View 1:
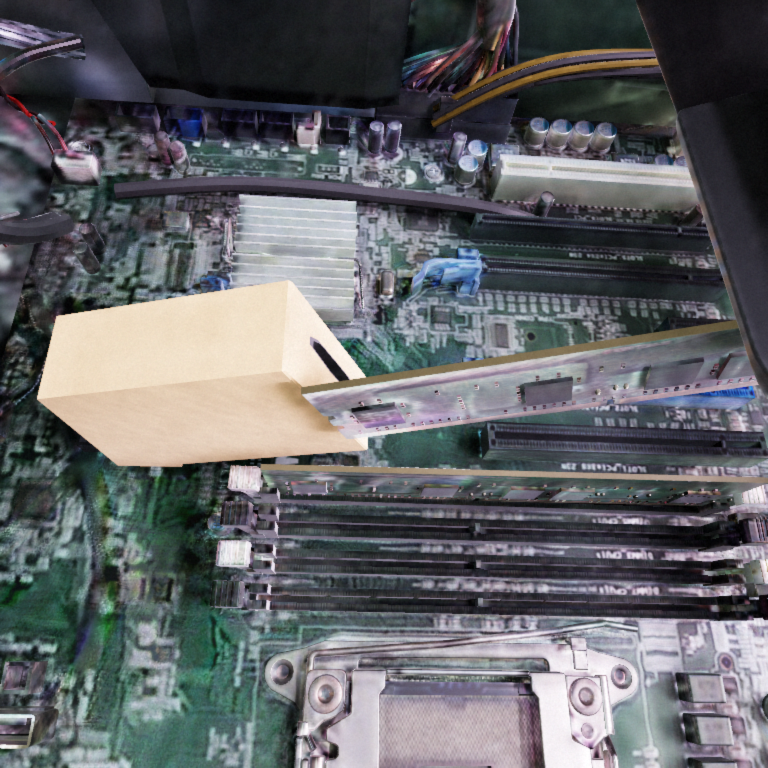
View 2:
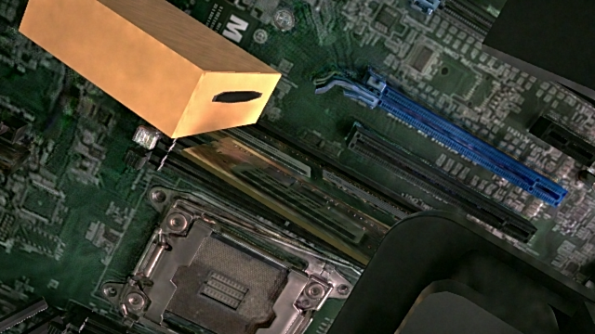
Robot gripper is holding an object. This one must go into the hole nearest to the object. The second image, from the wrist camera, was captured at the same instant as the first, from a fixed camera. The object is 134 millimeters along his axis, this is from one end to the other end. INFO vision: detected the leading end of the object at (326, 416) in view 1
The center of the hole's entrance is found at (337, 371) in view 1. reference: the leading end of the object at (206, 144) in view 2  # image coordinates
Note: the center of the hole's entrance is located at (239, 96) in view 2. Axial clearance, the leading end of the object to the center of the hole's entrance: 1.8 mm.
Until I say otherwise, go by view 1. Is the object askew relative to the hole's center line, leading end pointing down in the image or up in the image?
down

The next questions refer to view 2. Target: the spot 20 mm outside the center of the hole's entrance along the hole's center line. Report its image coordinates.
(291, 130)

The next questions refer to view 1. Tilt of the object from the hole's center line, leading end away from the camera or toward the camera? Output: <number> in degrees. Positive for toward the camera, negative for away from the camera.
3.0

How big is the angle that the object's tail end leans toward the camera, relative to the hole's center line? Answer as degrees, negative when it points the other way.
-3.0

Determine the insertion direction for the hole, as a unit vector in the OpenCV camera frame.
[-0.96, 0.10, 0.25]

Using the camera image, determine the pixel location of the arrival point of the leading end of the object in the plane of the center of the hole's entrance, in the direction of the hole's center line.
(318, 416)

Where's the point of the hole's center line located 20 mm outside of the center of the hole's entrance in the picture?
(416, 362)

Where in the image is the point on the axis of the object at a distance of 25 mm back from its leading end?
(438, 400)

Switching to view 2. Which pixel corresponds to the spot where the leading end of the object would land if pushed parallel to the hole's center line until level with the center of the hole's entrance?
(202, 141)

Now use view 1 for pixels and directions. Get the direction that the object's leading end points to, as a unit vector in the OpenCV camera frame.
[-0.97, 0.15, 0.20]

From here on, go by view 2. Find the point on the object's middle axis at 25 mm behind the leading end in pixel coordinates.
(275, 185)

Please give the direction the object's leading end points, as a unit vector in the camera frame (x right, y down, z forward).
[-0.85, -0.49, 0.18]

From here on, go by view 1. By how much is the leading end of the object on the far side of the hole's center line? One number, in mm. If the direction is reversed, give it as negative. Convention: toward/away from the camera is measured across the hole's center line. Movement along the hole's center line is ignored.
-15.9

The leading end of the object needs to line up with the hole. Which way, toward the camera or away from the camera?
away
